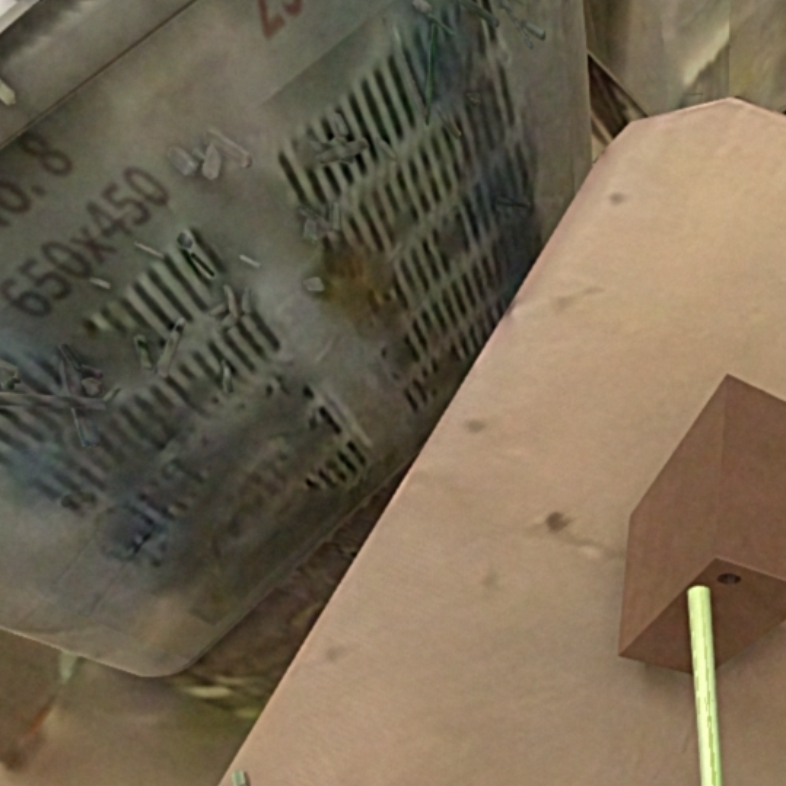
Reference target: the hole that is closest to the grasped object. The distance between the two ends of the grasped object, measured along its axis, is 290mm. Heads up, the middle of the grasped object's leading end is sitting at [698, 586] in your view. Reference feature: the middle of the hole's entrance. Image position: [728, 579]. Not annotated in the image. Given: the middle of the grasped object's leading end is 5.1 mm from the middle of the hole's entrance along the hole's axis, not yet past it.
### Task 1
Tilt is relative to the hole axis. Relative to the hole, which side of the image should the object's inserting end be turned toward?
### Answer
Right

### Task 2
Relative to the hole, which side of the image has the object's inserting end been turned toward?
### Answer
Left

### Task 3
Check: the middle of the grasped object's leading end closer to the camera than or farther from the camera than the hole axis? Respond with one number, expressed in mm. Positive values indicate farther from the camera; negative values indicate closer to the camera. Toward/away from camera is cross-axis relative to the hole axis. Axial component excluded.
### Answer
-5

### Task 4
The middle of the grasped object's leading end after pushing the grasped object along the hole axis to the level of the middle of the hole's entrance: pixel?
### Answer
[699, 565]

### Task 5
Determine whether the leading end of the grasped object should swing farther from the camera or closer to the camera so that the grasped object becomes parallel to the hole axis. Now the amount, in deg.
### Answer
farther, 6°

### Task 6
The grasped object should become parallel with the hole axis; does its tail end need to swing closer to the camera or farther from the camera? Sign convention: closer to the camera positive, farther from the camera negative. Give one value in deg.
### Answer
6
